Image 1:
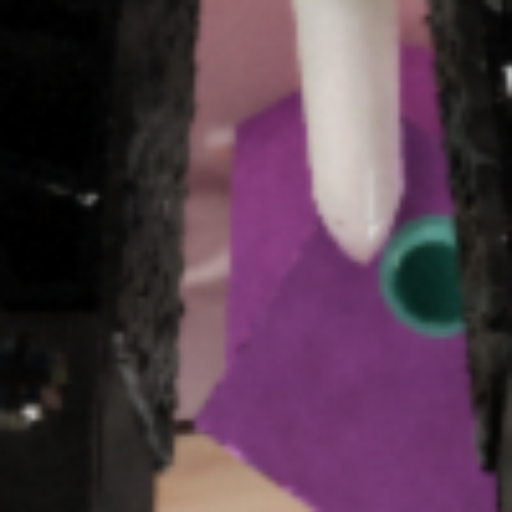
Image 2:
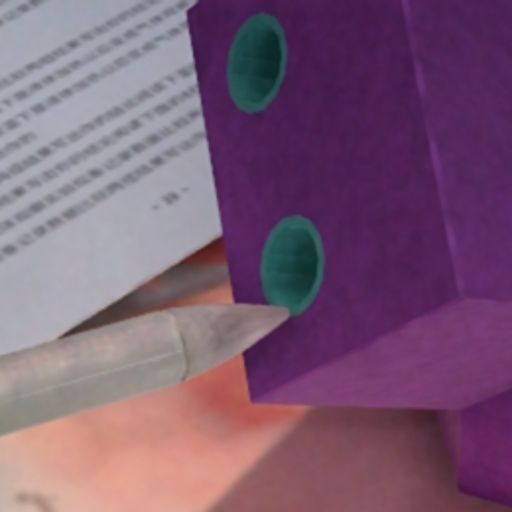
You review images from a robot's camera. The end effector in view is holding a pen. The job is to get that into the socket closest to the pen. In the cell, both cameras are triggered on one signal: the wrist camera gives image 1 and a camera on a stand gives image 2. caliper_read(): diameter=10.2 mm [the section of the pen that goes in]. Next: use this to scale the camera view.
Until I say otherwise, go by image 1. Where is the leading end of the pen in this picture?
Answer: [362, 258]
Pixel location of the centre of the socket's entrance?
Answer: [438, 275]
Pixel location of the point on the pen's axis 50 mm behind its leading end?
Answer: [344, 30]
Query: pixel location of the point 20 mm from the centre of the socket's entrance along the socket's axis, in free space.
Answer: [440, 263]
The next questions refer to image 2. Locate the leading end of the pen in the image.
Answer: [286, 312]
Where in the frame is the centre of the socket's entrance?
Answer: [291, 265]
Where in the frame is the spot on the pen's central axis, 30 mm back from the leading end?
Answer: [85, 371]
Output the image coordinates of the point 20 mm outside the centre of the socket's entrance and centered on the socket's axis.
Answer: [175, 255]
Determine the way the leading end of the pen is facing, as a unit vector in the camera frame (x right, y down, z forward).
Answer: [0.90, -0.29, 0.33]
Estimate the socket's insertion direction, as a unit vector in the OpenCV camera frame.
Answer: [0.82, 0.00, 0.57]
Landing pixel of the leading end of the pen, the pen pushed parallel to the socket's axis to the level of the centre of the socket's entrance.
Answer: [317, 314]
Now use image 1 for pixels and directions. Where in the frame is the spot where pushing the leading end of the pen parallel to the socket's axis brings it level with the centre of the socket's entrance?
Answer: [363, 261]
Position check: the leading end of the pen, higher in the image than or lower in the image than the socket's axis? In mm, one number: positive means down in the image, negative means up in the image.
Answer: -2
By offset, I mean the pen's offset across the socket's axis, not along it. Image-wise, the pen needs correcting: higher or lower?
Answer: Lower
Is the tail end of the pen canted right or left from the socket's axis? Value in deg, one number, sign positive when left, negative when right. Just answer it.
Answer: 0
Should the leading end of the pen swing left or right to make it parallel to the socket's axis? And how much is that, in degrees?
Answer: 0°
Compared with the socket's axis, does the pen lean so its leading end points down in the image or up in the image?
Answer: Down
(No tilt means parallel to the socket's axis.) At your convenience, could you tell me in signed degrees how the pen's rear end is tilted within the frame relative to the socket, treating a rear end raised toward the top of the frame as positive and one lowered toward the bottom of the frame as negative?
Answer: +22°
